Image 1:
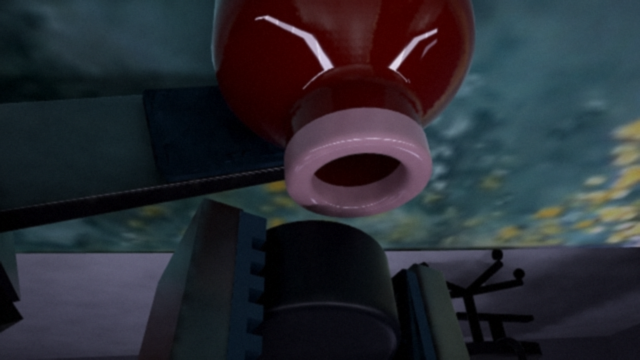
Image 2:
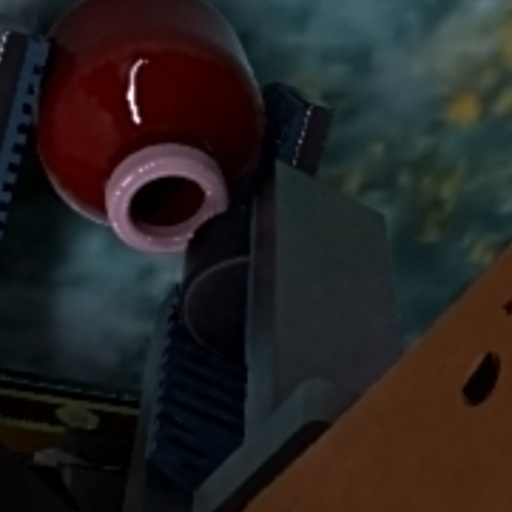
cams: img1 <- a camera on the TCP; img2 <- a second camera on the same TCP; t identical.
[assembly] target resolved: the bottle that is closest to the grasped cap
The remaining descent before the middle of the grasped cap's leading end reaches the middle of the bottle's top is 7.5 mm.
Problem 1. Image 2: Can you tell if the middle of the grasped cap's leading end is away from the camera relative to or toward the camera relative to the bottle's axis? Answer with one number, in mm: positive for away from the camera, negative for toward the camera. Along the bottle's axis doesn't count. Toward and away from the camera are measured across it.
+10.9
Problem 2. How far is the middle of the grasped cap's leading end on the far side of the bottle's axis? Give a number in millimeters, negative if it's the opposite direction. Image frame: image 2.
+10.9
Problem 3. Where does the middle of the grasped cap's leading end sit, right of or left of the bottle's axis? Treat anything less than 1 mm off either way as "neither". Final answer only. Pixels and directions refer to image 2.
Right
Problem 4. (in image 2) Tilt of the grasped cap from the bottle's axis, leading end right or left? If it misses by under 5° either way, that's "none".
Right
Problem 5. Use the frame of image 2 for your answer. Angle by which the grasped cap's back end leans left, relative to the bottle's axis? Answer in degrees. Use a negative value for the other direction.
+15.1
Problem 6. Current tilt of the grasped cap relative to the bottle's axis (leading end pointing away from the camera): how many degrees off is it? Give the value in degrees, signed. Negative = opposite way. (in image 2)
+3.7
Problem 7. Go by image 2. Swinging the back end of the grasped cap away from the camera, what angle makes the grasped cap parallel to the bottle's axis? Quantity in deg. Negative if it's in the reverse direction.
+3.7
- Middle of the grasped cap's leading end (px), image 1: (309, 273)
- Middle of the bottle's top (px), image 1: (358, 185)
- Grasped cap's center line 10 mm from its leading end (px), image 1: (312, 328)
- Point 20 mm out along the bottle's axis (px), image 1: (376, 321)
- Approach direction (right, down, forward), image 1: [-0.07, -0.84, 0.54]
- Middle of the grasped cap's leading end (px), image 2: (255, 262)
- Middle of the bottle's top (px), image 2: (169, 210)
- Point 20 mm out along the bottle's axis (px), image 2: (186, 282)
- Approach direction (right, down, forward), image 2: [-0.19, -0.45, 0.87]
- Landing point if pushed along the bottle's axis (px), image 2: (247, 237)
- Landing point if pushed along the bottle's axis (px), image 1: (307, 232)
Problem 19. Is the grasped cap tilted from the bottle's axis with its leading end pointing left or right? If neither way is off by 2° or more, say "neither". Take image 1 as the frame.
neither
